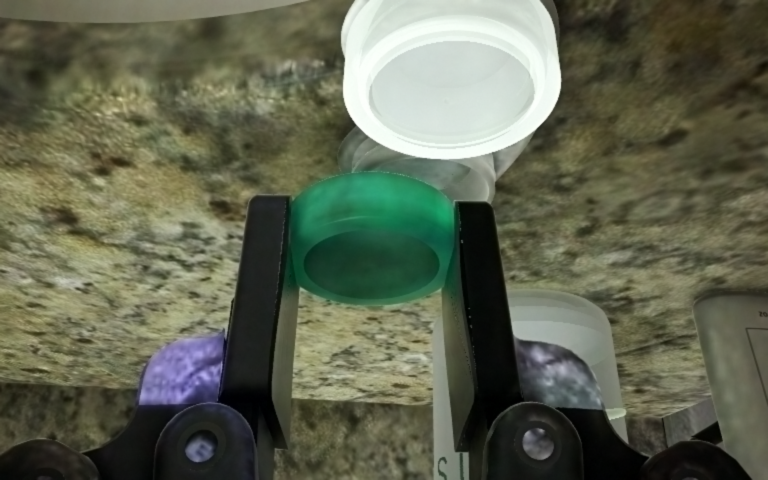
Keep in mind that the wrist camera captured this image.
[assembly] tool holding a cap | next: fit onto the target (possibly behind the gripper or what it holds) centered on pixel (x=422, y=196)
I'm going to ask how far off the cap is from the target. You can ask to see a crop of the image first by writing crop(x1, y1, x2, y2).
crop(220, 0, 630, 410)
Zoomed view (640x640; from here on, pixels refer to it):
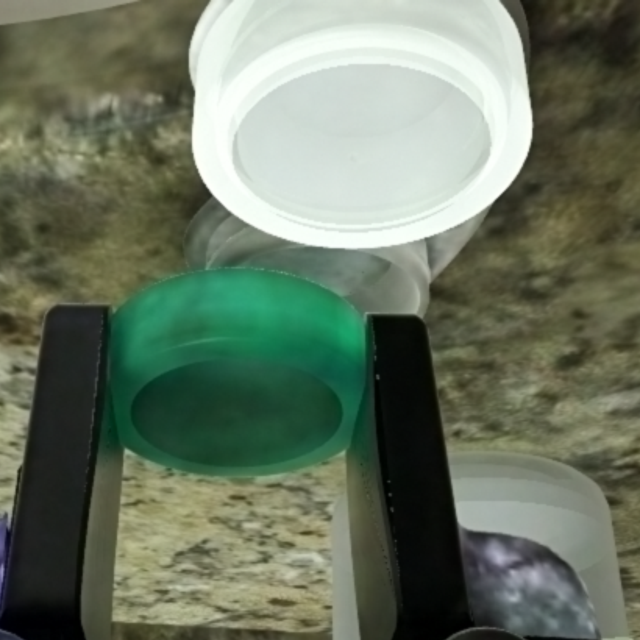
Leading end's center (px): [237, 349]
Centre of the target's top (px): [316, 306]
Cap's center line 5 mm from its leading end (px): [236, 386]
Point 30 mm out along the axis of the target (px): [318, 549]
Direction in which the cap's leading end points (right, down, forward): [-0.01, -0.84, 0.55]
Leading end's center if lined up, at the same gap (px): [316, 354]
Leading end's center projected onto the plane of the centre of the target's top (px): [238, 301]
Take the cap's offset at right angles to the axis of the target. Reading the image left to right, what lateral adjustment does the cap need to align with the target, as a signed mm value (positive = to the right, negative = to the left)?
+9.2 mm
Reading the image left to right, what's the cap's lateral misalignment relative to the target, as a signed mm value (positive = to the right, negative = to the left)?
-9.2 mm
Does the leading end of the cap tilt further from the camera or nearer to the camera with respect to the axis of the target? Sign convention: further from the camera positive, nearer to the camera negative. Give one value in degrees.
6
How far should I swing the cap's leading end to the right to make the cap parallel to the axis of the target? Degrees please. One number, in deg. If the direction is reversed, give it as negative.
2
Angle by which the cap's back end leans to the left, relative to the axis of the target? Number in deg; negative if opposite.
-2
